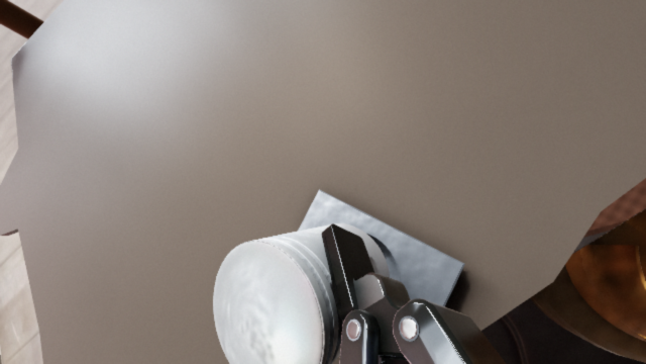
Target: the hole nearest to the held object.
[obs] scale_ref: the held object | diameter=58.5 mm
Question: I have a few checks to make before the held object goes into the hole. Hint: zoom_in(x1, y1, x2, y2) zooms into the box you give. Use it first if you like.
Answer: zoom_in(200, 84, 480, 364)
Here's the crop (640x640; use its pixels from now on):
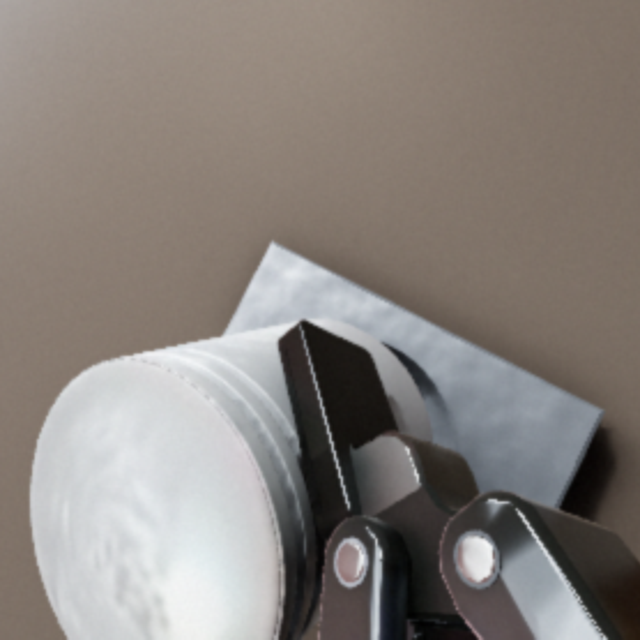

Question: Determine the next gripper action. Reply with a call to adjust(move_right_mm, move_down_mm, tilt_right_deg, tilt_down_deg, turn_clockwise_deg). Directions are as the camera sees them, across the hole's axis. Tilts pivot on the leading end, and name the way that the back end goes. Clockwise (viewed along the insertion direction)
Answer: adjust(1.8, 4.4, 15, -9, 0)
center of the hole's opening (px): (349, 439)
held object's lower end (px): (325, 431)
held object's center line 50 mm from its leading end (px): (203, 497)

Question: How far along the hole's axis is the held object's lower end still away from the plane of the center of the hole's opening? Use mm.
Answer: Unclear when looking along the axis: roughly 20 to 40 mm. A look from the side would settle it.
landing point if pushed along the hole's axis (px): (343, 423)
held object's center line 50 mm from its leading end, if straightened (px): (261, 458)
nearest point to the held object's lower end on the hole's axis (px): (332, 448)
